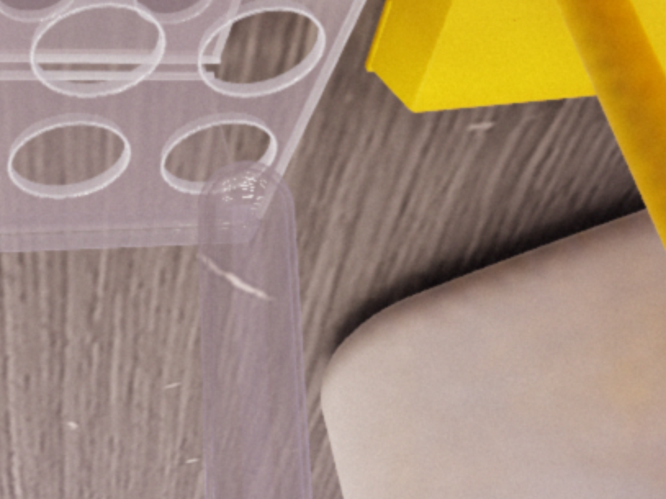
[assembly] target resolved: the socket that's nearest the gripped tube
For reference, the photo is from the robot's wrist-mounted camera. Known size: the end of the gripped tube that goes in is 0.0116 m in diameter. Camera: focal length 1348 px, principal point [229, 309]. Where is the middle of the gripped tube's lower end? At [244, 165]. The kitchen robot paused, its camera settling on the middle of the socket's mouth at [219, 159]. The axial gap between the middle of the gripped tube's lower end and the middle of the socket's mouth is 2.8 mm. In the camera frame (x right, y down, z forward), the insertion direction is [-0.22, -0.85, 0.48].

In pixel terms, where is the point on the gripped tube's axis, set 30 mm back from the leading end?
[254, 407]
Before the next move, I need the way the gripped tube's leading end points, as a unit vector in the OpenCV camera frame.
[-0.04, -0.95, 0.31]
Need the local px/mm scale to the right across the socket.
8.2
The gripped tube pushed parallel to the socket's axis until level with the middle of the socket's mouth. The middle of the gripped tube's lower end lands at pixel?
[238, 146]
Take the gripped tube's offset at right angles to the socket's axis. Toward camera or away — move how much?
1.6 mm away from the camera.
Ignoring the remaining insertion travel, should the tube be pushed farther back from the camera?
Yes.
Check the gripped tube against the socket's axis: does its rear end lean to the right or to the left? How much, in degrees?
Left, 12°
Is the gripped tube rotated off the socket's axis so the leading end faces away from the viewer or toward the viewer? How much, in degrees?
Toward, 10°
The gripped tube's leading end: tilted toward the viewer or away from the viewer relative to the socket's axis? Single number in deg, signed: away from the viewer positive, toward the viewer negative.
-10
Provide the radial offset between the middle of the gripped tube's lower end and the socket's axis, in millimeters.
3.1 mm
